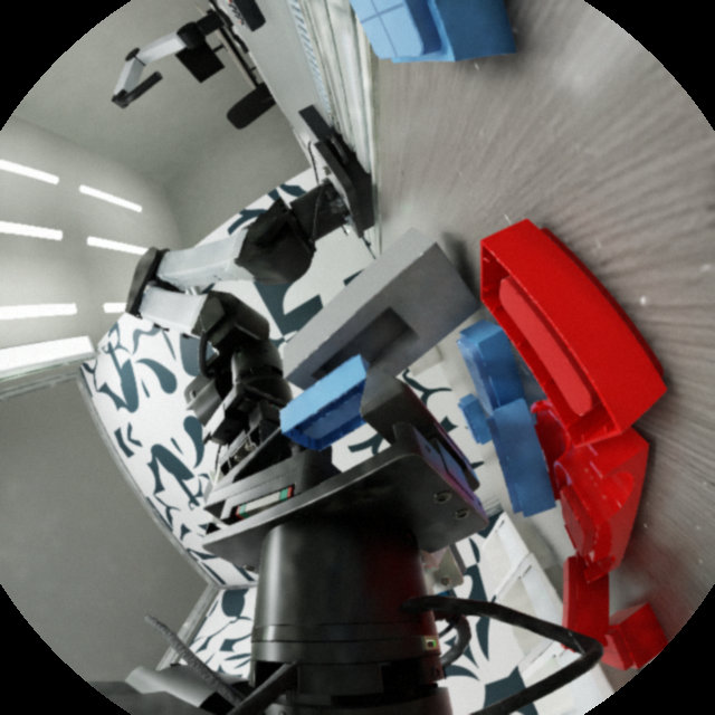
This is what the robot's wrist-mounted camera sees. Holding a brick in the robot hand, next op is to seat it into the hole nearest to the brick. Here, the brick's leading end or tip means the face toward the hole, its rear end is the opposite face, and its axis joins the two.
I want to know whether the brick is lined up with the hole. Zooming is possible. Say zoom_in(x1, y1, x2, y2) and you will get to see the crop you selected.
zoom_in(170, 270, 460, 560)
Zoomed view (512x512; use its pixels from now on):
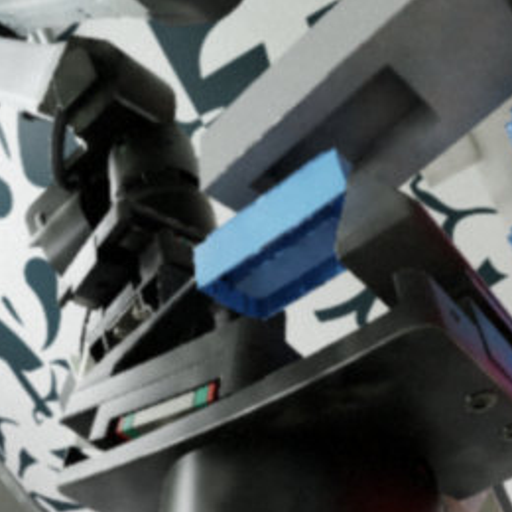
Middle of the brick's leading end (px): (285, 213)
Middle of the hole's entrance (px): (345, 152)
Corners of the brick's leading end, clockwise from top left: (202, 237), (328, 146), (371, 188), (250, 268)
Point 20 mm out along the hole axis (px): (359, 190)
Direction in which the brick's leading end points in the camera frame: [-0.21, -0.61, 0.76]
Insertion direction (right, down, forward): [-0.20, -0.61, 0.77]
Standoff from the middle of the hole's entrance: 6.9 mm
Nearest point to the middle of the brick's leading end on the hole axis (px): (350, 165)
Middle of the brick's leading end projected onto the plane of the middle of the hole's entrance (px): (283, 200)
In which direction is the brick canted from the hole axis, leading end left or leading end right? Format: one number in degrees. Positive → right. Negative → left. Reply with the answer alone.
-1
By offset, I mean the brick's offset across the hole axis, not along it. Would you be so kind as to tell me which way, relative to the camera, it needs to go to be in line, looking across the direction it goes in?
Toward the camera
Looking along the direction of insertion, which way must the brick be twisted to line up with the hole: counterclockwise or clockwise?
counterclockwise
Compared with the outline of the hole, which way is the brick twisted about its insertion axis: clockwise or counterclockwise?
It's twisted clockwise.
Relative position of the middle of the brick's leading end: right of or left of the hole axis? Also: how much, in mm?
26.4 mm left
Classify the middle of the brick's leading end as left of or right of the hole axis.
Left
